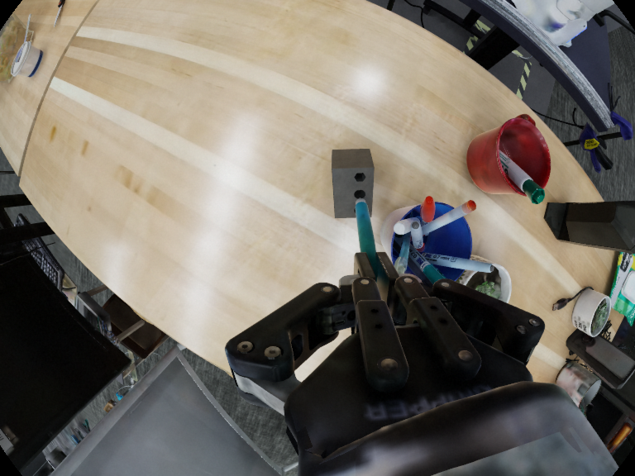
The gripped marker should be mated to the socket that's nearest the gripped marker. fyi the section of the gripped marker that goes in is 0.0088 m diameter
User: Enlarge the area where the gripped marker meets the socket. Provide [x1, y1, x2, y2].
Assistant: [310, 130, 410, 230]
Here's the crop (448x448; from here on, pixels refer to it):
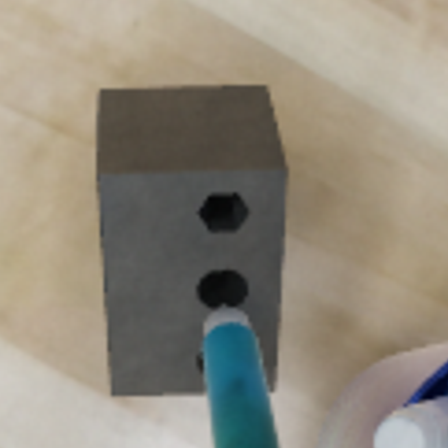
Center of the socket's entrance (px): (222, 290)
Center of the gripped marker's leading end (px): (223, 306)
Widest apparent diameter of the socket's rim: 51 px
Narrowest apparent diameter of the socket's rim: 41 px
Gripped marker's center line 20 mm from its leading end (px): (232, 361)
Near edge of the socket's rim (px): (220, 269)
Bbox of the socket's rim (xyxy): [197, 269, 248, 310]
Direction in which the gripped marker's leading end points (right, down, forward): [0.05, -0.63, 0.78]
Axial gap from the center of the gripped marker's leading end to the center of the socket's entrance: 10 mm
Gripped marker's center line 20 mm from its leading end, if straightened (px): (230, 372)
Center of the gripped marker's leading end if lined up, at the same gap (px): (226, 319)
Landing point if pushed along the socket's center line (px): (220, 277)

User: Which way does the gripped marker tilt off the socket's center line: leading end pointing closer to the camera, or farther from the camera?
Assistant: Farther

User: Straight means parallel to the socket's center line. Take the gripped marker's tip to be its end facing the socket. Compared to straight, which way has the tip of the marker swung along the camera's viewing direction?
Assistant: Away from the camera

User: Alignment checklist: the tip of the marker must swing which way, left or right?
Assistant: right

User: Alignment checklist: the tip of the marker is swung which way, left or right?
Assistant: left

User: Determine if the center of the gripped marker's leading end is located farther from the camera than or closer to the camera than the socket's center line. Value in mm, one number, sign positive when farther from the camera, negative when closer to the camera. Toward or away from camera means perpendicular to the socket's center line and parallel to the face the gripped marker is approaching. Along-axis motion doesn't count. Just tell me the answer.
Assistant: -3

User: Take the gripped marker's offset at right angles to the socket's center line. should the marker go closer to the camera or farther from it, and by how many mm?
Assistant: farther from the camera, 3 mm
